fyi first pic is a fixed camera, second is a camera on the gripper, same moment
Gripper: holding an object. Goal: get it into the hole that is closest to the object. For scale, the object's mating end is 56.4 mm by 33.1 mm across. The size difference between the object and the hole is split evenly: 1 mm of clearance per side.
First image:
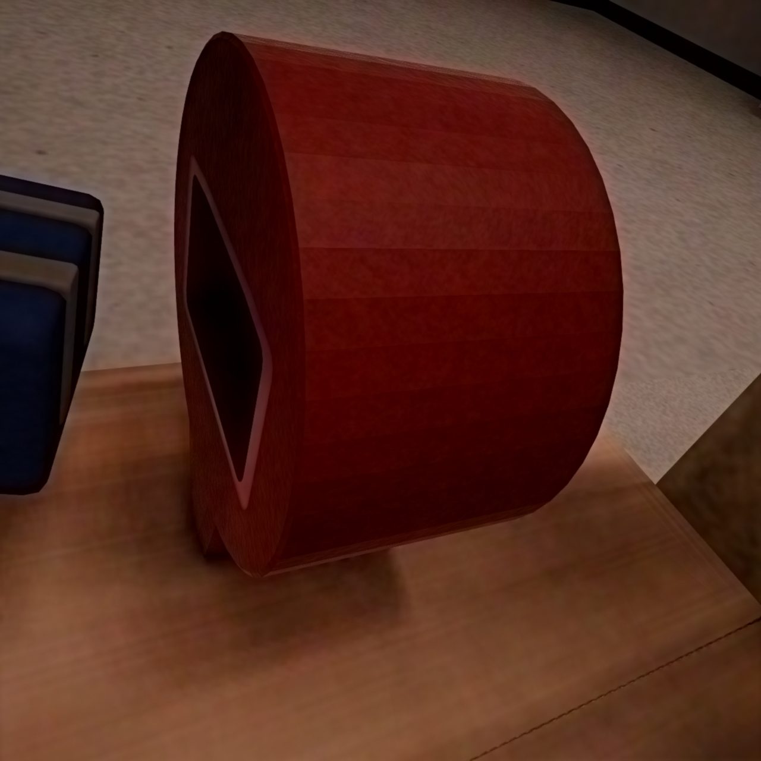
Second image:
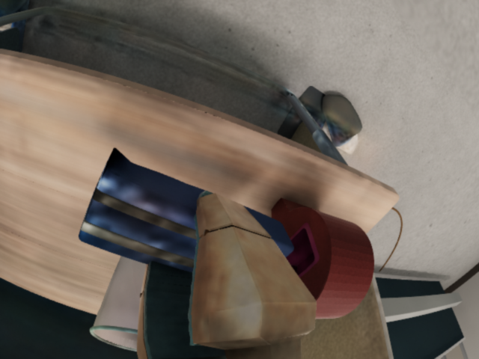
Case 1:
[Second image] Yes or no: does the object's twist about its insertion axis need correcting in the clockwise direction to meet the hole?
Yes

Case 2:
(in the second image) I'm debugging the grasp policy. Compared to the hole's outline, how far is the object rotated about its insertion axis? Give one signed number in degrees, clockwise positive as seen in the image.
-9°

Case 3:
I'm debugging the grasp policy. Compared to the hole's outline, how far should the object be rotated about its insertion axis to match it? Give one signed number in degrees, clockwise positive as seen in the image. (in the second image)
9°

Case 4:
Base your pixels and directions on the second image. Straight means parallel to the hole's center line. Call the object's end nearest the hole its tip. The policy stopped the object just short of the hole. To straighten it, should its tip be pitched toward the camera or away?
Its tip should be pitched toward the camera.

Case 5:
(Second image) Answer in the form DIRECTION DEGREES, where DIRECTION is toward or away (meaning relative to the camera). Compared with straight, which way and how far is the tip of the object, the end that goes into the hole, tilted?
away 13

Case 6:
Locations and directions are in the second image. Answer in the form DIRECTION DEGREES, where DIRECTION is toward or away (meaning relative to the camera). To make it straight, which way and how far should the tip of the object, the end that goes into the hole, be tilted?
toward 13

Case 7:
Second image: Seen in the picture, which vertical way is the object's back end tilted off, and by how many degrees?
Up, 4°

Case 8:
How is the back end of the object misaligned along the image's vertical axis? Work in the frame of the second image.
Tilted up
